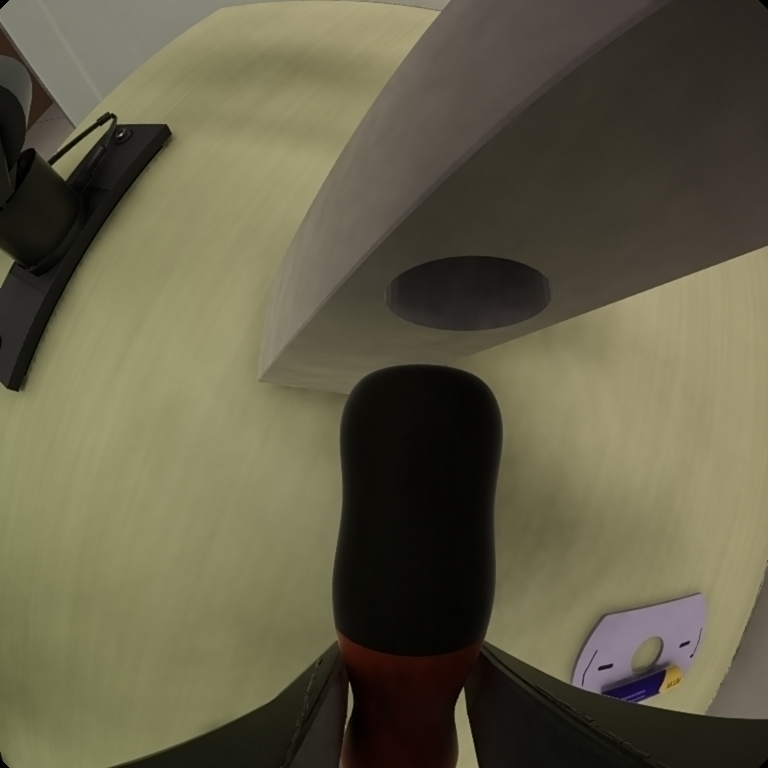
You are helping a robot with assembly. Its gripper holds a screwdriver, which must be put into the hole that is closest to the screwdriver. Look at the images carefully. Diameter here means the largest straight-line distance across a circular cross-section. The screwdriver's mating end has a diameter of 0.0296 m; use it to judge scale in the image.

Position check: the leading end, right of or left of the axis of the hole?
left
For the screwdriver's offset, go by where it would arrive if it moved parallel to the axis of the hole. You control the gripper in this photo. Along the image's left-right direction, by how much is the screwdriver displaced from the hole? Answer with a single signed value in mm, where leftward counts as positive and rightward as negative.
+8.7 mm
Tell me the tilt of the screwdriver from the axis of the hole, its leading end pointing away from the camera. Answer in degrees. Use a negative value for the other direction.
-1
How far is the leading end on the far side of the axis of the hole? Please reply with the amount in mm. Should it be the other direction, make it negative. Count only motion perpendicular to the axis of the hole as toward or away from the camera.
6.5
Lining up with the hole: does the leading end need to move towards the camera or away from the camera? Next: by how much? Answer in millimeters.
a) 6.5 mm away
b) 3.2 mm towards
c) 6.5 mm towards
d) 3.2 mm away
c
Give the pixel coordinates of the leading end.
[423, 371]
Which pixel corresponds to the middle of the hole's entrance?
[469, 300]
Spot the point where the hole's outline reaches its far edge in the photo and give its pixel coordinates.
[465, 331]
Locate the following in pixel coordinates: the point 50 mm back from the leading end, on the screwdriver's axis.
[410, 629]
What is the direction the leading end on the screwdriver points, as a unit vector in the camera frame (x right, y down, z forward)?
[0.05, -0.98, 0.19]
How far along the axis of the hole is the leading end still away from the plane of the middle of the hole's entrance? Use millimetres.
11.4 mm
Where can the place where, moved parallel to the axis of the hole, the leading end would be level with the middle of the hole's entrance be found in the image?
[423, 315]
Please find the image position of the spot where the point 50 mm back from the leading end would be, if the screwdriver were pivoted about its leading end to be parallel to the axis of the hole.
[414, 631]
